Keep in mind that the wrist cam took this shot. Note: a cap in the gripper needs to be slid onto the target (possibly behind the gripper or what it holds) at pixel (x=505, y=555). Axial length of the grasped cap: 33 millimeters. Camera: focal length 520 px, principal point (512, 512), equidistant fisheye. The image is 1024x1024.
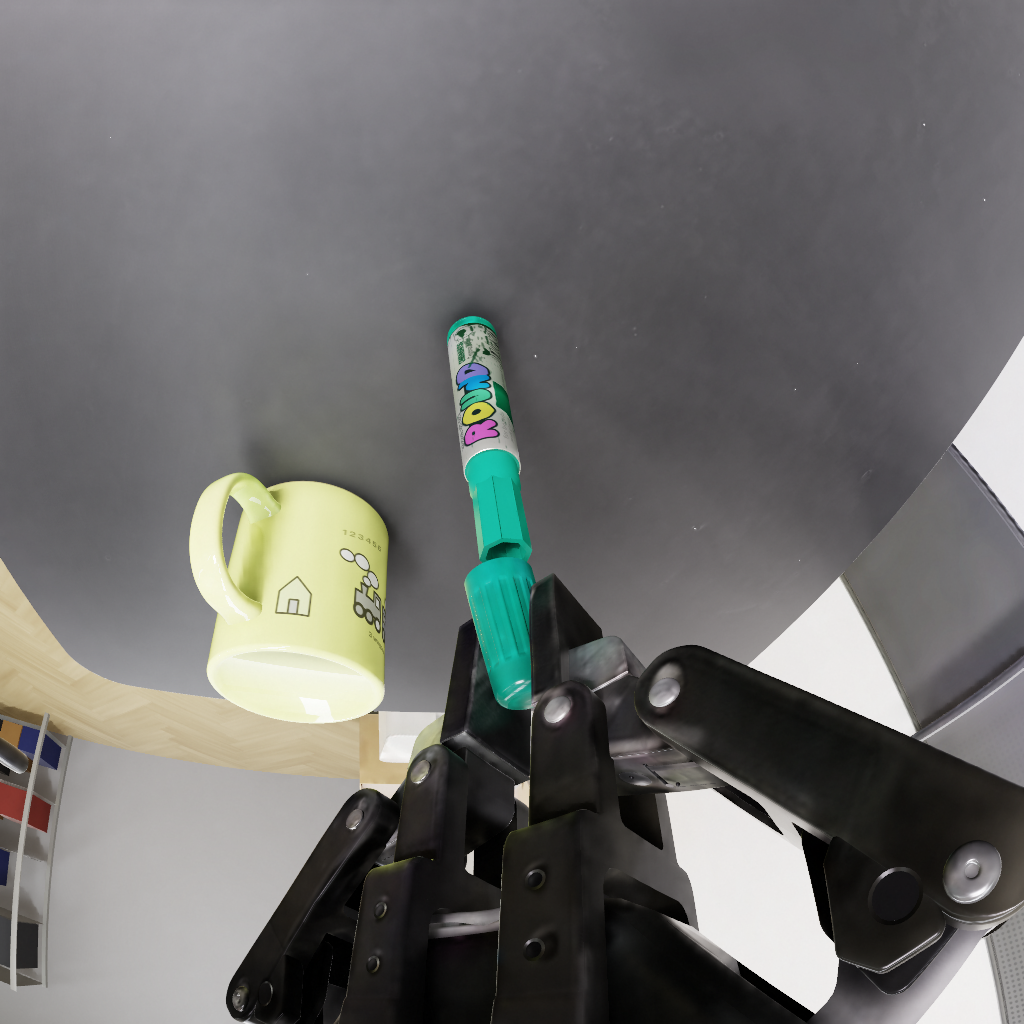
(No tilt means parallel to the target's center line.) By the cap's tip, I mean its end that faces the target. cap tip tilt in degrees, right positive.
-5
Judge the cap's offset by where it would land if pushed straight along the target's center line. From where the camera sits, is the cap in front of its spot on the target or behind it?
behind
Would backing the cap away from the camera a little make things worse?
Yes
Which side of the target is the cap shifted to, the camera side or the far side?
The far side, 5 mm.
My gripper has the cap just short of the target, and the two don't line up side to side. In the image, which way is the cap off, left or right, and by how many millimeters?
Left, 3 mm
